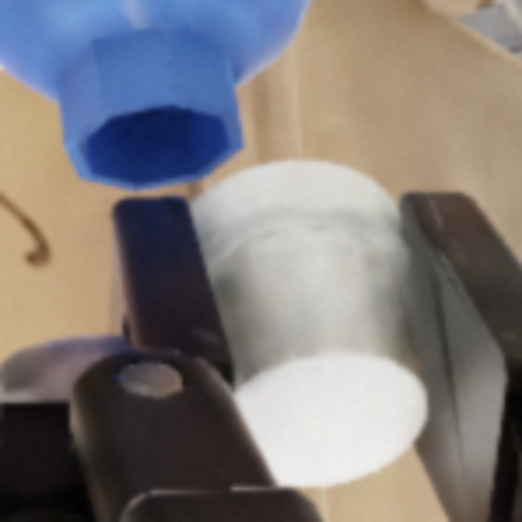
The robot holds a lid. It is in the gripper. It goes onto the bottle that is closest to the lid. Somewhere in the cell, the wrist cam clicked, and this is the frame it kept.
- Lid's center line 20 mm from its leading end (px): (316, 399)
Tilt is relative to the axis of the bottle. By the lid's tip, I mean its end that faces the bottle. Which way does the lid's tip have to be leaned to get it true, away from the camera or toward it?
Toward
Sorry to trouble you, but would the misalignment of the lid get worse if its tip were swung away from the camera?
Yes
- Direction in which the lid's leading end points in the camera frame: [-0.05, -0.70, 0.72]
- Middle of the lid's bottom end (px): (280, 246)
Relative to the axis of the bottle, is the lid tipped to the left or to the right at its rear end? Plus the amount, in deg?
Right, 2 degrees
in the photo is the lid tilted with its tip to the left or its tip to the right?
left
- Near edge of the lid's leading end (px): (269, 160)
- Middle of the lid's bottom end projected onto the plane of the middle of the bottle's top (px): (261, 128)
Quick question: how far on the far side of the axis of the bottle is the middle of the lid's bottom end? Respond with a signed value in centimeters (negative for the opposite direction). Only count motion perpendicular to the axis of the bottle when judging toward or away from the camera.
-0.06
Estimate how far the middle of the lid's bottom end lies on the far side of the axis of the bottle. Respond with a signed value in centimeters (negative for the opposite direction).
-0.06
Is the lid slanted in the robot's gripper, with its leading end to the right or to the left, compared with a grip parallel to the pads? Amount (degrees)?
Left, 2 degrees
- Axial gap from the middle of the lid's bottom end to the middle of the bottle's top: 1.40 cm
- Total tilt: 18 degrees
